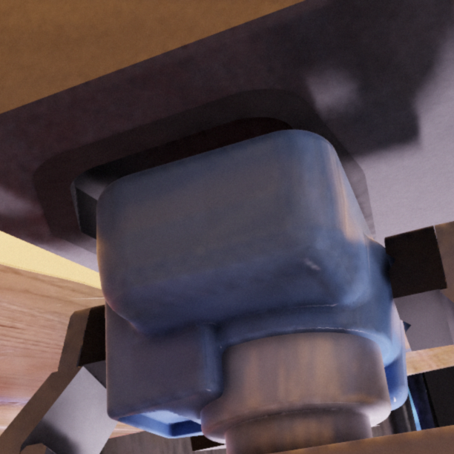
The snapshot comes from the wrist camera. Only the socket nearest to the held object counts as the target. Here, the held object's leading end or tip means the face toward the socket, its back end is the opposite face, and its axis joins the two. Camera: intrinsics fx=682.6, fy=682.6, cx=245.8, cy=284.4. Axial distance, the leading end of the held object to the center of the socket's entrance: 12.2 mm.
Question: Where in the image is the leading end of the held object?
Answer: [257, 250]
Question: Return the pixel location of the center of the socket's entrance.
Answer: [227, 220]
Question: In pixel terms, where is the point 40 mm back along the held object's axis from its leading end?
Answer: [278, 434]
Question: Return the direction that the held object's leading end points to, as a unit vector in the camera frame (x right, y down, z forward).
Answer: [-0.10, -0.91, 0.40]
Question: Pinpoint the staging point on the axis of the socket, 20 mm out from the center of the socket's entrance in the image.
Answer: [241, 301]
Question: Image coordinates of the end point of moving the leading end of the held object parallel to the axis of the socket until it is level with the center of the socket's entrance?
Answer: [247, 199]
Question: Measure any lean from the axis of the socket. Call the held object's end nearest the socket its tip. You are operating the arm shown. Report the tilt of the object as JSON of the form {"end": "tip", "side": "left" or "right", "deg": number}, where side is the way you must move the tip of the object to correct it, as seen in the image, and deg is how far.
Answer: {"end": "tip", "side": "left", "deg": 4}
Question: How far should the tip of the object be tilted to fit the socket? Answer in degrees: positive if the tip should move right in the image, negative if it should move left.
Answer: -4°
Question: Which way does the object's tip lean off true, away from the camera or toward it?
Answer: Away
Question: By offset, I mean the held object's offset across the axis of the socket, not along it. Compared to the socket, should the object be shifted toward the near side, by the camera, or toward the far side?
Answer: Toward the far side, 11 mm.
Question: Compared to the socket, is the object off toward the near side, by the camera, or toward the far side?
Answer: Toward the near side, 11 mm.
